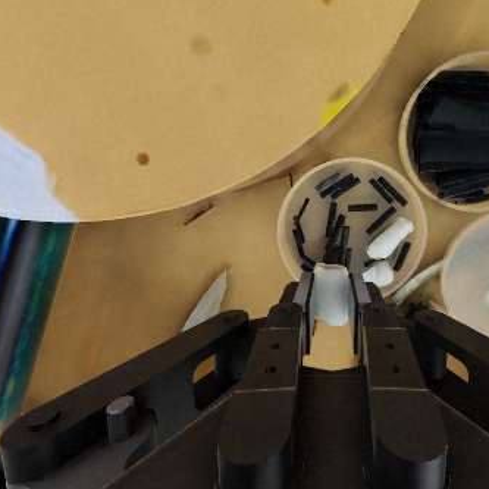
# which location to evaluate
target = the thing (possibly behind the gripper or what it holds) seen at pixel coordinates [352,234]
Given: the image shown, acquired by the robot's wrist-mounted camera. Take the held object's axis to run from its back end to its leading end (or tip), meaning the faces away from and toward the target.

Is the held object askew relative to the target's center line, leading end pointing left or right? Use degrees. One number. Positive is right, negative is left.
0

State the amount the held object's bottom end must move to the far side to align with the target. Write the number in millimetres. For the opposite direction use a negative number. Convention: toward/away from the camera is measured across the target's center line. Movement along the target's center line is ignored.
-22.3

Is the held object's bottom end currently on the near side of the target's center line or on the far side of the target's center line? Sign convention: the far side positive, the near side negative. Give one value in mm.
22.3
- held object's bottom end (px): (331,291)
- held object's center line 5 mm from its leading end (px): (331,295)
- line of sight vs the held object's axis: 24 degrees
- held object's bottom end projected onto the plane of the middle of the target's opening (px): (331,271)
